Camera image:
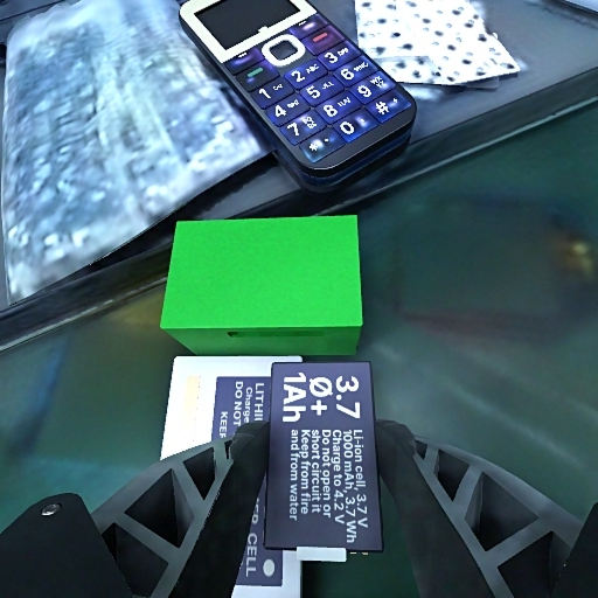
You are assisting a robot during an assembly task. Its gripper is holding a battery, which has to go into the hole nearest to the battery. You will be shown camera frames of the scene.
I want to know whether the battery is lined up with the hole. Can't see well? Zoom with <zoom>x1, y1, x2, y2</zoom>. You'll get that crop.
<zoom>150, 228, 520, 598</zoom>
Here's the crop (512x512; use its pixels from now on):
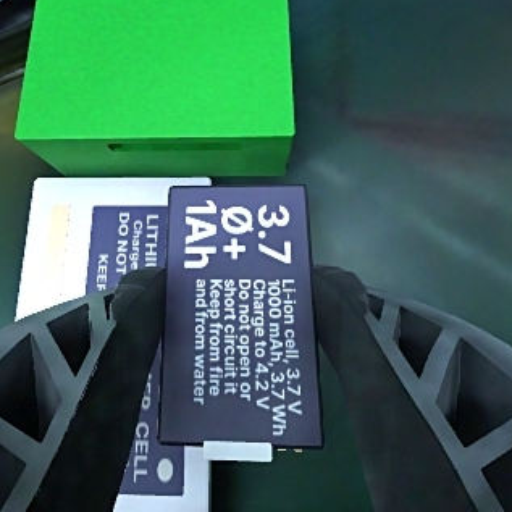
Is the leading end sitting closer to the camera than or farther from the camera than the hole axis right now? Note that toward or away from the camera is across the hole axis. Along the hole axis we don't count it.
closer
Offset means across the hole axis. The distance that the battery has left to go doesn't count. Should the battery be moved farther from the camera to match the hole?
Yes
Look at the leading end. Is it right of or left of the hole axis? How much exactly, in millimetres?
right, 15.4 mm
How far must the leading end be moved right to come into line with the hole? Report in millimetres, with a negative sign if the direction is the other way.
-15.4
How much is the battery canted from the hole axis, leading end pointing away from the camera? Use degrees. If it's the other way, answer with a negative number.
3
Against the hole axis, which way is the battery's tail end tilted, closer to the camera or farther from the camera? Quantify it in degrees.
closer, 3°
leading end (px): (237, 186)
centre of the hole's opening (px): (174, 147)
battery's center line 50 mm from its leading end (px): (240, 436)
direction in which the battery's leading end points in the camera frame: [0.01, -0.90, 0.44]
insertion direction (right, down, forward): [0.01, -0.92, 0.38]
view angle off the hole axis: 73°
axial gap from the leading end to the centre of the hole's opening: 10.7 mm
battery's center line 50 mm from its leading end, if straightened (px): (239, 433)
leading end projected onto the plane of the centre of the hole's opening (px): (236, 143)
